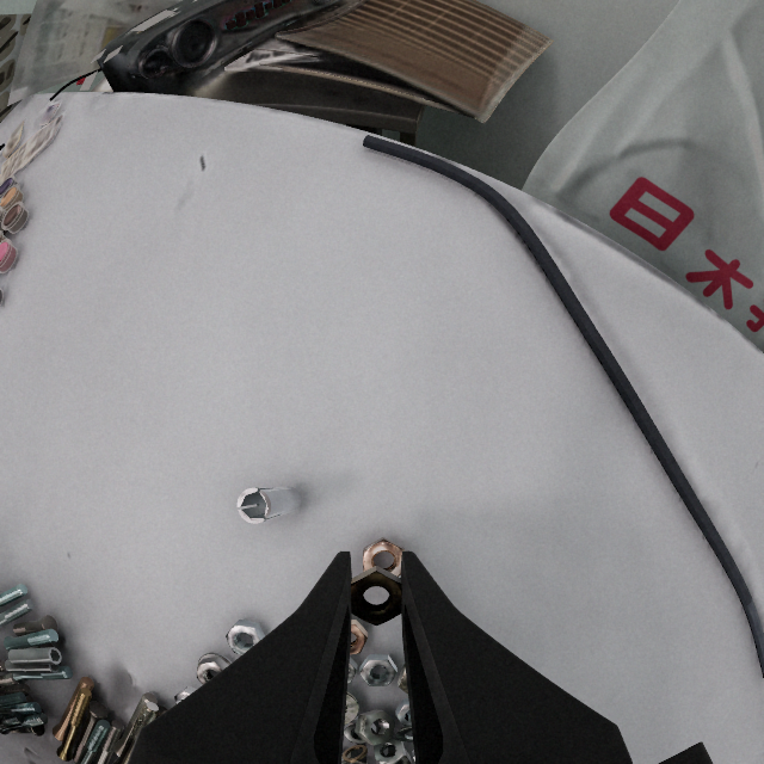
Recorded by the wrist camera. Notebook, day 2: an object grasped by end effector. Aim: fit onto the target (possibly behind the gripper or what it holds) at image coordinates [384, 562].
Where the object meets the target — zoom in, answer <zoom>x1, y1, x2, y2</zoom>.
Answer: <zoom>310, 520, 430, 640</zoom>
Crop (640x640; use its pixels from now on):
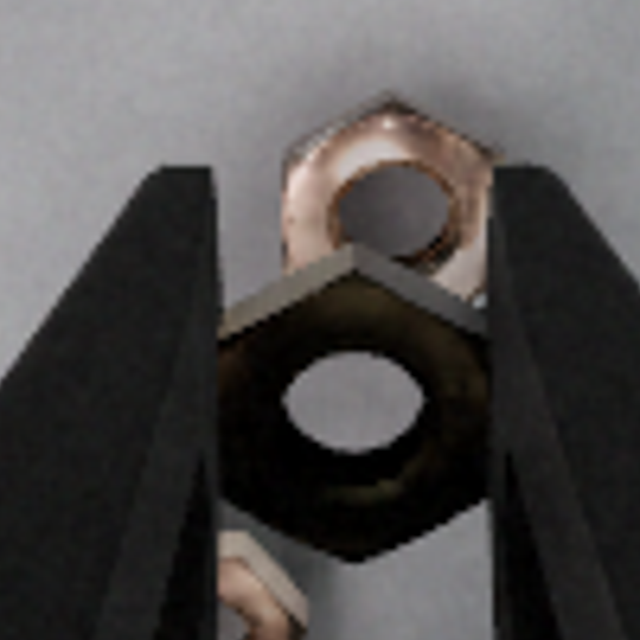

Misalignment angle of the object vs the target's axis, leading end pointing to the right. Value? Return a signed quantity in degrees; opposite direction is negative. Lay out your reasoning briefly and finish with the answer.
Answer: Leading end at (353,383)
10 mm back along its center line: (354,442)
If it were straight, that would be at (354,437)
The difference has a component of 0.2 px to the right
At about 20.14 px/mm, that's 0.2 / 20.14 = 0.0 mm
Its rear end leans asin(0.0 / 10) = 0° that way
So: 0

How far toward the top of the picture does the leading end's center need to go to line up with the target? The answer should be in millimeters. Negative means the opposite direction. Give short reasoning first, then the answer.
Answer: Leading end at (353,383), target at (395,224)
Gap along the axis ≈ 35.1 mm
Pushed straight on, it lands at (352,247)
Its miss has a component of 23.6 px toward the bottom of the picture
Scale that way ≈ 13.35 px/mm
Offset = 23.6 / 13.35 = 1.8 mm
So: +1.8

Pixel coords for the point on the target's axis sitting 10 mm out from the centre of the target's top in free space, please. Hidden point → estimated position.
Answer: (399,254)

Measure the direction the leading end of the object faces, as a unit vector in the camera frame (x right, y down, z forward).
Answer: [-0.02, 0.22, 0.97]

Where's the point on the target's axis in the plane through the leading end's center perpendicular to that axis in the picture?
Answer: (410,353)
